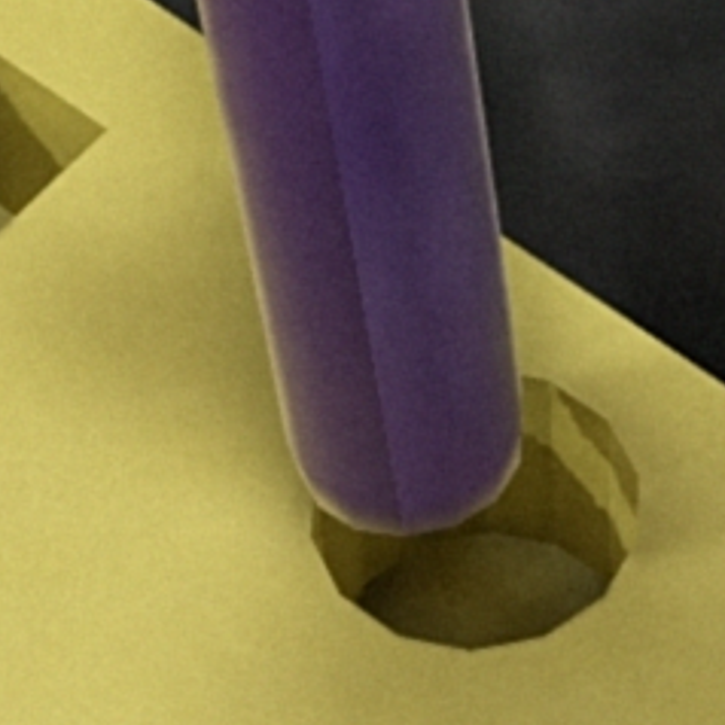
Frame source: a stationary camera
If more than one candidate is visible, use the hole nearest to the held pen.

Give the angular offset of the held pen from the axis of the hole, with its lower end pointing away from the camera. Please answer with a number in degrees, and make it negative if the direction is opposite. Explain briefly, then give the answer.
Lower end at [413, 470]
20 mm back along its center line: [367, 189]
If it were straight, that would be at [392, 231]
The difference has a component of 46.4 px away from the camera
At about 18.25 px/mm, that's 46.4 / 18.25 = 2.5 mm
Its rear end leans asin(2.5 / 20) = 7° that way, so its lower end points toward the camera
Answer: -7
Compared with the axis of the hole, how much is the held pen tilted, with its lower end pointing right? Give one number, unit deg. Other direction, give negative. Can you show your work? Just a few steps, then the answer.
Lower end at [413, 470]
20 mm back along its center line: [367, 189]
If it were straight, that would be at [392, 231]
The difference has a component of 22.3 px left
At about 22.28 px/mm, that's 22.3 / 22.28 = 1.0 mm
Its rear end leans asin(1.0 / 20) = 3° that way, so its lower end points right
Answer: 3
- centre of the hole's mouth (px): [475, 506]
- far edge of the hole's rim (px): [464, 367]
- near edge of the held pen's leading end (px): [418, 553]
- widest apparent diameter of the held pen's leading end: 210 px
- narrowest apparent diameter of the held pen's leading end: 162 px
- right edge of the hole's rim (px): [641, 494]
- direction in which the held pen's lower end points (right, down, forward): [0.09, 0.60, 0.79]
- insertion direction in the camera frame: [0.03, 0.50, 0.86]
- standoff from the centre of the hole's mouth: 3.9 mm
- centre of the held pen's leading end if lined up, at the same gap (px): [472, 464]
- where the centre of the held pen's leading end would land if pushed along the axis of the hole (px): [416, 512]
